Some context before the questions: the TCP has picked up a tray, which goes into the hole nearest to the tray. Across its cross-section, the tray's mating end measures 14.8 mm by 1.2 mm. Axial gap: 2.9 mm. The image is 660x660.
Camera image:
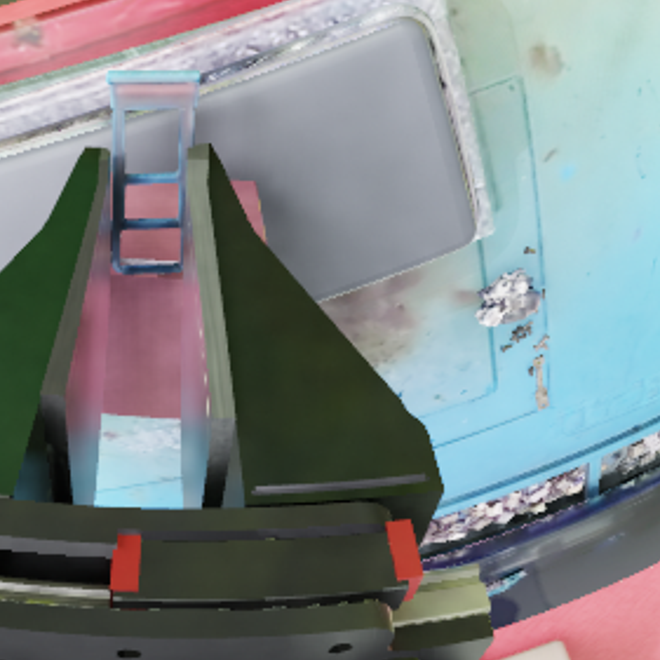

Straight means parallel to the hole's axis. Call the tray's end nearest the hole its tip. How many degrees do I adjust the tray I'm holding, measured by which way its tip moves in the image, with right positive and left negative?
-3.8°
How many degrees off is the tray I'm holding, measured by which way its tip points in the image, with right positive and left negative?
3.8°
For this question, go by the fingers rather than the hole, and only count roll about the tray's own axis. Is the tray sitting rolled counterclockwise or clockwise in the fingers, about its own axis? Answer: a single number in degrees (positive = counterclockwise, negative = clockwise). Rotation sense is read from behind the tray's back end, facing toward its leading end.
1.9
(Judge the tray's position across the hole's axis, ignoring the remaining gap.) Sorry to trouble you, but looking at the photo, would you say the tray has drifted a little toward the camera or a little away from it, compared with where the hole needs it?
toward
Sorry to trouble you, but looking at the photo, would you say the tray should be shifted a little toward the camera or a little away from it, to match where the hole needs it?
away
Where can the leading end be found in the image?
(149, 272)
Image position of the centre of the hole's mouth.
(156, 263)
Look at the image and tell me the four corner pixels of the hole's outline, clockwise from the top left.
(118, 257), (195, 263), (195, 268), (117, 263)
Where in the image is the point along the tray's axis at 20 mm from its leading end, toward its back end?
(151, 183)
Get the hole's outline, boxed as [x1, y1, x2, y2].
[117, 257, 195, 268]
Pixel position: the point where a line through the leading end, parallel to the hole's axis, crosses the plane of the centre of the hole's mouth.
(147, 284)
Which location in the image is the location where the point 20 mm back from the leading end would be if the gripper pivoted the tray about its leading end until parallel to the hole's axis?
(158, 186)
